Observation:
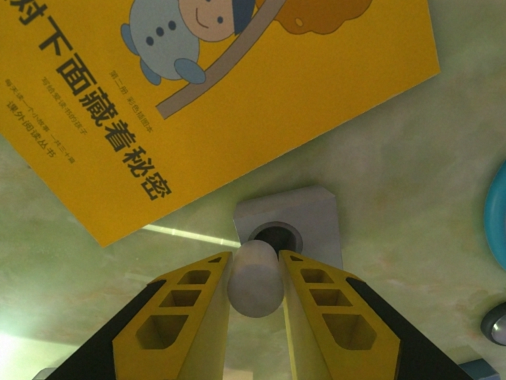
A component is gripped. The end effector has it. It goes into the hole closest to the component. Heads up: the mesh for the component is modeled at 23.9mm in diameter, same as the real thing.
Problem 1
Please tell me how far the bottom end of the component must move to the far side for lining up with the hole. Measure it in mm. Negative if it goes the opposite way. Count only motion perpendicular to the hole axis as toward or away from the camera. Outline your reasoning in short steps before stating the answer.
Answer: Leading end at (255, 261), hole at (274, 246)
Gap along the axis ≈ 3.2 mm
Pushed straight in, it lands at (255, 257)
Its miss has a component of 8.8 px to the far side
Scale that way ≈ 1.5 px/mm
Offset = 8.8 / 1.5 = 5.9 mm
Answer: -5.9
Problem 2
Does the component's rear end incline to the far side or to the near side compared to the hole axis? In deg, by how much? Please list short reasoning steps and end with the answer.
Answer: If it were straight, the component would be seen about 39° from end-on
It's seen about 27° from end-on
Its rear end leans 39 - 27 = 12° to the near side, so its leading end points to the far side
Answer: Near side, 12°
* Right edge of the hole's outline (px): (297, 244)
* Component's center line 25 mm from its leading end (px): (255, 290)
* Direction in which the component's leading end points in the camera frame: [0.02, -0.07, 1.00]
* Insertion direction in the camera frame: [0.00, -0.28, 0.96]
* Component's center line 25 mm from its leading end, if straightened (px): (256, 302)
